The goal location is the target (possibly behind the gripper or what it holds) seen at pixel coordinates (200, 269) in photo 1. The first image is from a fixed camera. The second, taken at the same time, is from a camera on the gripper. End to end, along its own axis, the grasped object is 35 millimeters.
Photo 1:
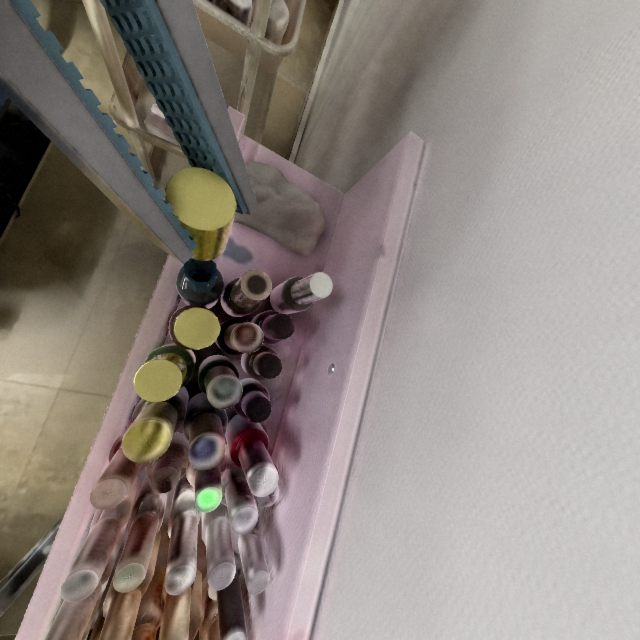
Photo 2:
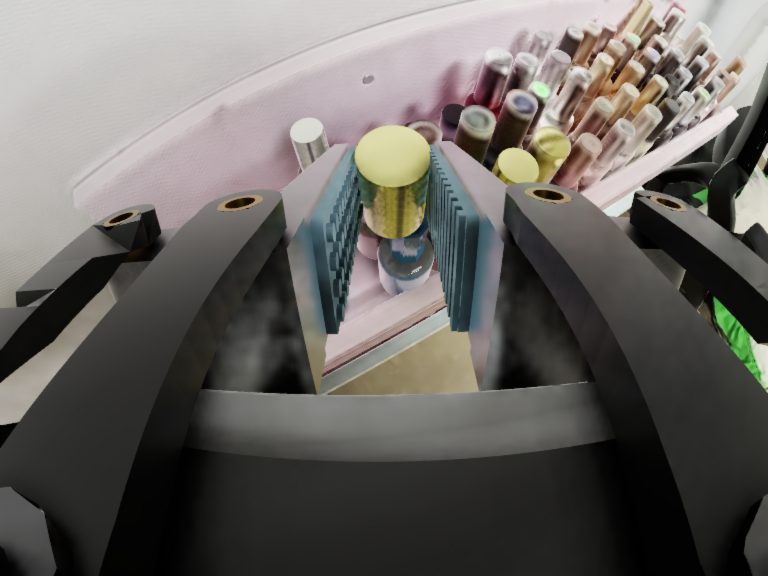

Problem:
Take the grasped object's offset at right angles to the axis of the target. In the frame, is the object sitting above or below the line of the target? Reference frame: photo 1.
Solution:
Above

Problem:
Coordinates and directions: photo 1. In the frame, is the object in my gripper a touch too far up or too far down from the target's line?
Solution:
up

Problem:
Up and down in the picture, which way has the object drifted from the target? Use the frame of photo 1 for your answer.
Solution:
Up
